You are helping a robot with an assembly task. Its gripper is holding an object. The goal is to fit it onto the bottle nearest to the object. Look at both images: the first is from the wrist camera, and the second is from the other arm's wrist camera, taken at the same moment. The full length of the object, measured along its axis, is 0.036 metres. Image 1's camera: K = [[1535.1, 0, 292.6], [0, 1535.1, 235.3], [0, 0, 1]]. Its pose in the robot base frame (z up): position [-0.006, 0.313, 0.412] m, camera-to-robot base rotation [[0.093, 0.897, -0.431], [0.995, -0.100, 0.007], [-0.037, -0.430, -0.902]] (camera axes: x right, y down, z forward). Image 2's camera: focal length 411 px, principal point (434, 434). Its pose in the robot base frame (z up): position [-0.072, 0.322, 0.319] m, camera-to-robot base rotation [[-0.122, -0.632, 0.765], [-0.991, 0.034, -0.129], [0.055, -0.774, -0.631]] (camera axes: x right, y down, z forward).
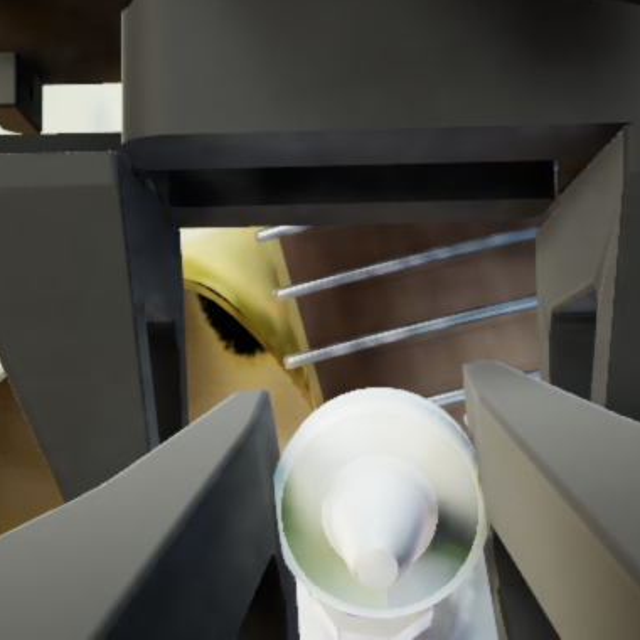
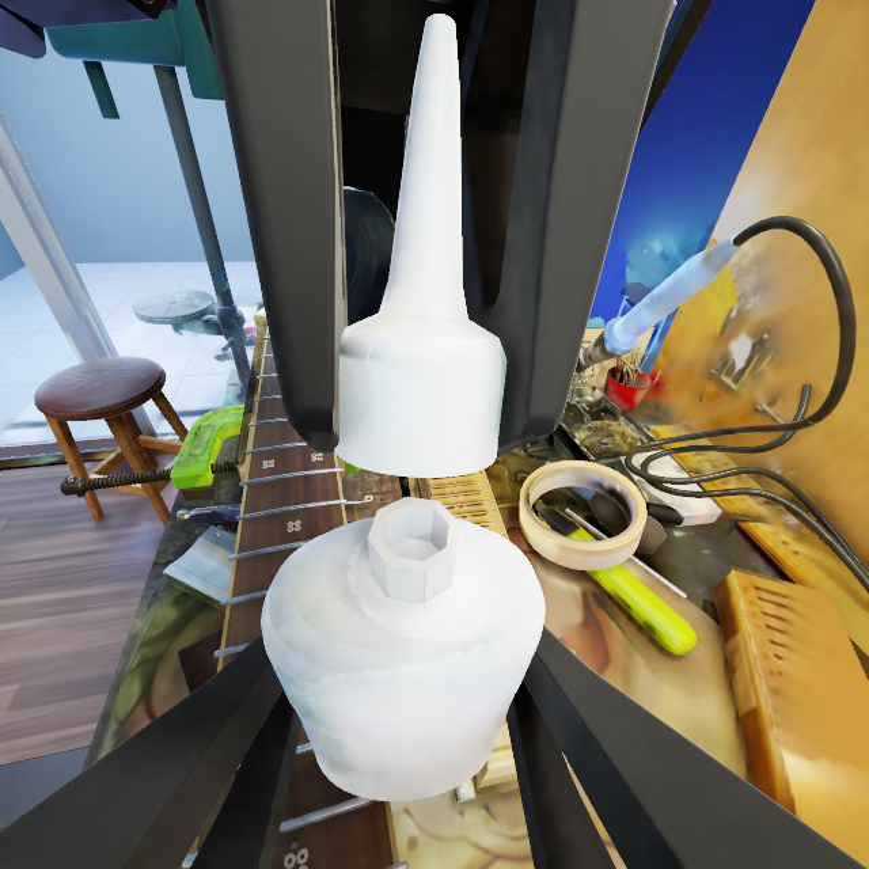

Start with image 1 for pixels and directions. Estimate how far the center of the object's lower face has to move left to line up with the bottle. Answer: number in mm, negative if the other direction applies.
0
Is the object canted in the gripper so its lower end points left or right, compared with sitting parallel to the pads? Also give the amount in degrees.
0 degrees
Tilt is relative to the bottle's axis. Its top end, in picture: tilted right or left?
left
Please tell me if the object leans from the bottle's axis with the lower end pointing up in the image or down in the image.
Up
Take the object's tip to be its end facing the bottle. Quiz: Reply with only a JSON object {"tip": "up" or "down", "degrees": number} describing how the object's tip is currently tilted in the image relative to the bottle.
{"tip": "up", "degrees": 23}
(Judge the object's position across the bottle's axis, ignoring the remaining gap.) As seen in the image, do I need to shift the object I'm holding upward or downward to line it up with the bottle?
downward
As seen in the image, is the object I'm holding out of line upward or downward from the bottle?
upward
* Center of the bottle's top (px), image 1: (375, 568)
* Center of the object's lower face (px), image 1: (380, 489)
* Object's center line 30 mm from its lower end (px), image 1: (377, 553)
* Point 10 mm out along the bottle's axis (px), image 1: (376, 540)
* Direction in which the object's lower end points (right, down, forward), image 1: [0.06, 0.04, 1.00]
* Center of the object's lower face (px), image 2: (416, 447)
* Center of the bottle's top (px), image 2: (415, 530)
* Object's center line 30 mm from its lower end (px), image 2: (435, 103)
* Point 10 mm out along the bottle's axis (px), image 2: (417, 477)
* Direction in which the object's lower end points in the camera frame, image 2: [-0.07, 0.96, 0.27]
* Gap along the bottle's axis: 17 mm
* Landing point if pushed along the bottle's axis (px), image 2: (412, 546)
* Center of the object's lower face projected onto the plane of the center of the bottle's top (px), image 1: (377, 542)
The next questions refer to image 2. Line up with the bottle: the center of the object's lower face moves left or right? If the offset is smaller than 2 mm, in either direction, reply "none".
none
